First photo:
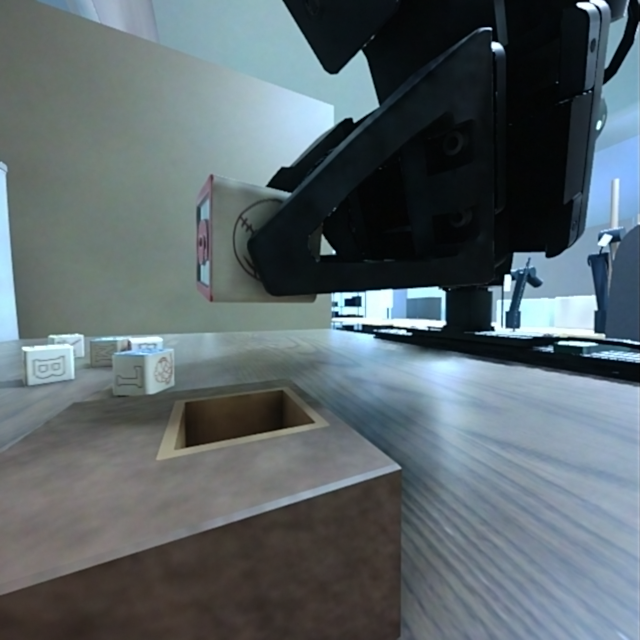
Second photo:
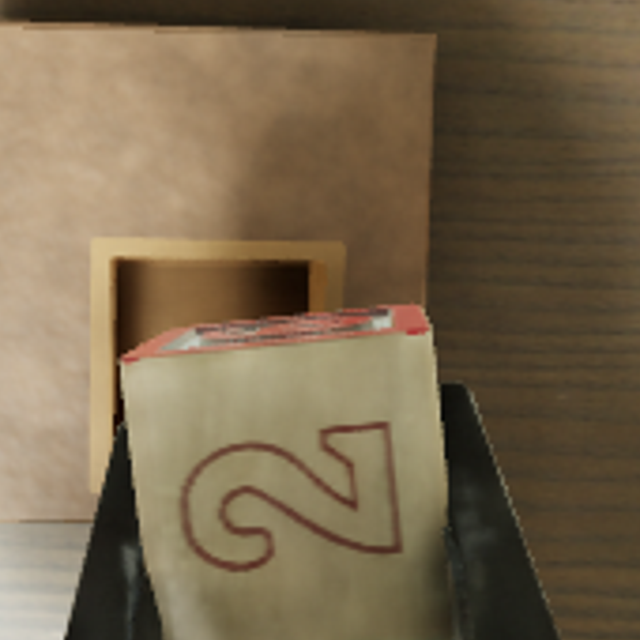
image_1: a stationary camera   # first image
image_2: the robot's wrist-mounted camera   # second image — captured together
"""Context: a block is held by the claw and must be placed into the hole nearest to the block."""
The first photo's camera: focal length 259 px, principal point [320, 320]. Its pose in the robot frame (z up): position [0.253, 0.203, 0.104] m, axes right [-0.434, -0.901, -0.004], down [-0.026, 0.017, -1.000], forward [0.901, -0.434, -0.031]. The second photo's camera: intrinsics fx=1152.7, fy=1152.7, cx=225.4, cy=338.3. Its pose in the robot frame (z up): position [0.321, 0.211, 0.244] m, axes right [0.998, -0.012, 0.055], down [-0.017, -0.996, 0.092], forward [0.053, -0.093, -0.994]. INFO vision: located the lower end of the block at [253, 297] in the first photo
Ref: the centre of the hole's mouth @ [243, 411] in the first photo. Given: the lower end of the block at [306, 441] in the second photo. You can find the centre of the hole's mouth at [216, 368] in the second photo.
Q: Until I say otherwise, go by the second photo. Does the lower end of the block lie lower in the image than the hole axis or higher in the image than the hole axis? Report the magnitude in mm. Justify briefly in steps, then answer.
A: Leading end at [306, 441], hole at [216, 368]
Gap along the axis ≈ 33.2 mm
Pushed straight in, it lands at [278, 400]
Its miss has a component of 33.0 px down in the image
Scale that way ≈ 6.75 px/mm
Offset = 33.0 / 6.75 = 4.9 mm
Answer: Lower, 4.9 mm
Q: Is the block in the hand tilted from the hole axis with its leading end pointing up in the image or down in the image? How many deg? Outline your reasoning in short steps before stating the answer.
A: Leading end at [306, 441]
30 mm back along its center line: [287, 503]
If it were straight, that would be at [346, 499]
The difference has a component of 4.5 px down in the image
At about 10.57 px/mm, that's 4.5 / 10.57 = 0.4 mm
Its back end leans asin(0.4 / 30) = 1° that way, so its leading end points up in the image
Answer: Up, 1°
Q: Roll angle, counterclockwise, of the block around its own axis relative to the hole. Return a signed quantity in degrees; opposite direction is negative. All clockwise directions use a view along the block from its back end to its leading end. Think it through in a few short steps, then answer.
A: Across its leading end, its midline runs from [186, 451] to [429, 430]
Matched to the hole, that would run from [186, 436] to [429, 446]
So it's rolled about 8° counterclockwise
Answer: 8
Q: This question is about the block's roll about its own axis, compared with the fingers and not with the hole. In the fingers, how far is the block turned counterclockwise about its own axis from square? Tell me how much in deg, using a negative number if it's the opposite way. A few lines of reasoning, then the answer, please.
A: Across its leading end, its midline runs from [186, 451] to [429, 430]
Square in the fingers, that would run from [187, 455] to [428, 427]
So it's rolled about 2° clockwise
Answer: -2
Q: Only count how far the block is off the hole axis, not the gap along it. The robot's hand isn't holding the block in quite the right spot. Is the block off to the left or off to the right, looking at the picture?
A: It's off to the right.
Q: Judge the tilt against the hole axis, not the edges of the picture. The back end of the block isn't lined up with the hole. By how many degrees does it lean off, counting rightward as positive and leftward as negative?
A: -10°
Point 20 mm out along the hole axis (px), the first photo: [242, 341]
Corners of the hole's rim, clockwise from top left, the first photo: [184, 402], [282, 389], [316, 423], [173, 450]
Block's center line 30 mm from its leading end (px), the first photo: [257, 197]
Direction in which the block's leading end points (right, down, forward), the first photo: [-0.09, 0.98, 0.19]
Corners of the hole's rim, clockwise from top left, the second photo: [109, 257], [326, 261], [320, 476], [107, 474]
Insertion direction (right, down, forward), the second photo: [-0.05, -0.09, 0.99]
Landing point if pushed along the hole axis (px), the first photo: [254, 399]
